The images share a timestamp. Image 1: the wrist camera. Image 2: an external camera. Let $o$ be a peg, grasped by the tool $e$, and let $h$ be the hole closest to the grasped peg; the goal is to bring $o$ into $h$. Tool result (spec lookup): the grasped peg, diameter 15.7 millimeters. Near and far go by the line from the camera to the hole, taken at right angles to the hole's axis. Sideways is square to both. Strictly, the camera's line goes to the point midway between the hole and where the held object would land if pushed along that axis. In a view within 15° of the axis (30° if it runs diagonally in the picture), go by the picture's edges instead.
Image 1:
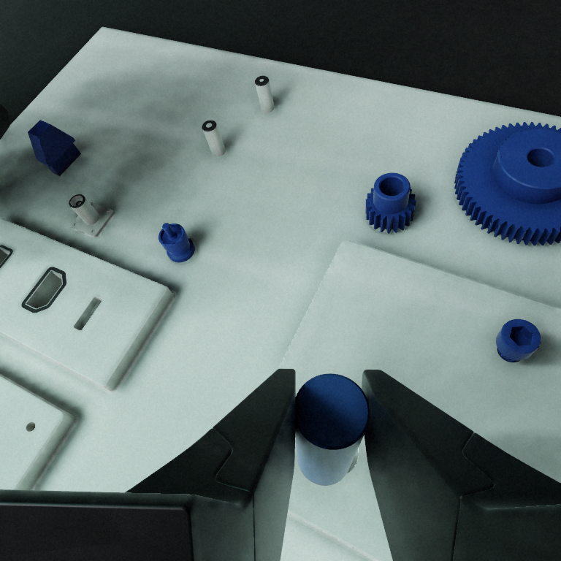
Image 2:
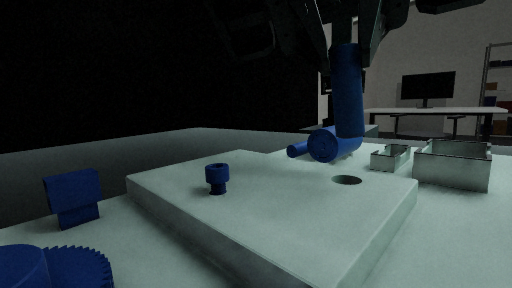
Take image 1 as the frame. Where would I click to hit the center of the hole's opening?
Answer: [333, 450]

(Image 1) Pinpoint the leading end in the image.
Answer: [323, 457]

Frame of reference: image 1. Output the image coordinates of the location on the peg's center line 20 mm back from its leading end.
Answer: [326, 441]

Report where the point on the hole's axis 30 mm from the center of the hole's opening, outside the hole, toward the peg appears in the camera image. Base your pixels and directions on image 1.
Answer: [328, 434]

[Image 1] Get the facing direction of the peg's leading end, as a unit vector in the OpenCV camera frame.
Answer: [0.05, 0.52, 0.85]

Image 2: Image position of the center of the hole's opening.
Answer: [345, 179]

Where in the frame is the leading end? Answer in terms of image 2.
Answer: [350, 135]

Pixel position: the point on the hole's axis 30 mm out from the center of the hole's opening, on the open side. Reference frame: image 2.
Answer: [347, 127]

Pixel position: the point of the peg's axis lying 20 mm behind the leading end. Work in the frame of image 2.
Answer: [347, 100]

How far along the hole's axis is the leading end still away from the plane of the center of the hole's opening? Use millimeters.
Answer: 24.7 mm

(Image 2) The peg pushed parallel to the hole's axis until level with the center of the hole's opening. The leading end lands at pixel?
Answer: [348, 176]

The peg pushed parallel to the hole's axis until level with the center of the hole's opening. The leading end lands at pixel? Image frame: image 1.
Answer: [329, 467]

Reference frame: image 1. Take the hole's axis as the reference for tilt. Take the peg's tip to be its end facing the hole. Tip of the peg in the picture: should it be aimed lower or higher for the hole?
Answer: higher

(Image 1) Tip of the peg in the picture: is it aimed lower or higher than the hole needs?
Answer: lower

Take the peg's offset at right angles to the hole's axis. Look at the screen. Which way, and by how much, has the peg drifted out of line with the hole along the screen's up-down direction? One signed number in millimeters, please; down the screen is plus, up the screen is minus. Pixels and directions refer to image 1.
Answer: +5.5 mm

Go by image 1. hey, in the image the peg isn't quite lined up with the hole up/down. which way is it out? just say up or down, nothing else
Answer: down

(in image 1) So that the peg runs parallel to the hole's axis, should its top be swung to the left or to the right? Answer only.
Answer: left

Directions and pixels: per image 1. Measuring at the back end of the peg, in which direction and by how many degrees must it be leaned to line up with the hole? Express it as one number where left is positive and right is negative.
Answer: +6°
